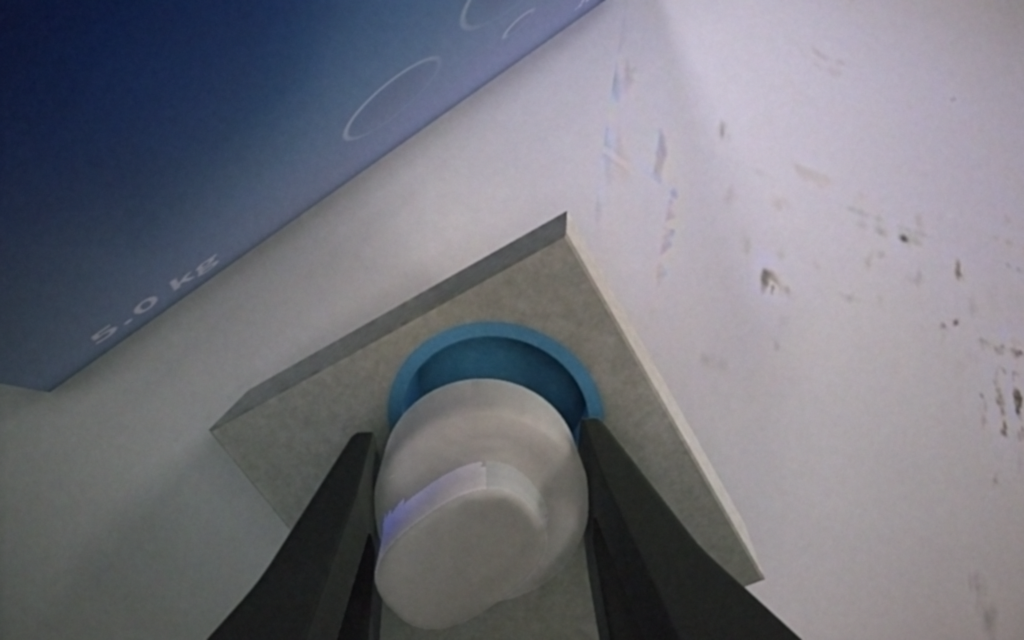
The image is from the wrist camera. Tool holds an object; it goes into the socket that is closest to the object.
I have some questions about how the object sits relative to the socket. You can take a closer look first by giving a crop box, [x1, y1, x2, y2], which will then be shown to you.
[250, 230, 650, 630]
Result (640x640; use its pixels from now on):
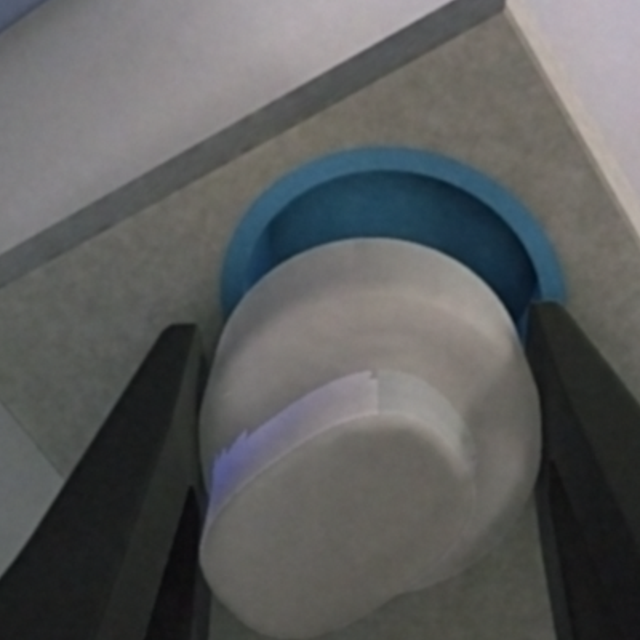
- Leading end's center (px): (369, 383)
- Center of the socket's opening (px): (391, 309)
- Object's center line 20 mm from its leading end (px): (373, 485)
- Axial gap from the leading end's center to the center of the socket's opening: 12.9 mm
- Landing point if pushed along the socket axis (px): (383, 322)
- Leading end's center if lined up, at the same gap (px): (378, 368)
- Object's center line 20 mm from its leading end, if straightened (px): (341, 507)
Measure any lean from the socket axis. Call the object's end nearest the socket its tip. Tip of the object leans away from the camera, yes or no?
Yes
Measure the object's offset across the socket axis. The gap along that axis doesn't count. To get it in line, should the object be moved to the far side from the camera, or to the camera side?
To the camera side, 2.1 mm.
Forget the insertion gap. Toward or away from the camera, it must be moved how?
Toward the camera
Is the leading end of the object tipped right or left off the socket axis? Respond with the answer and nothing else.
Left
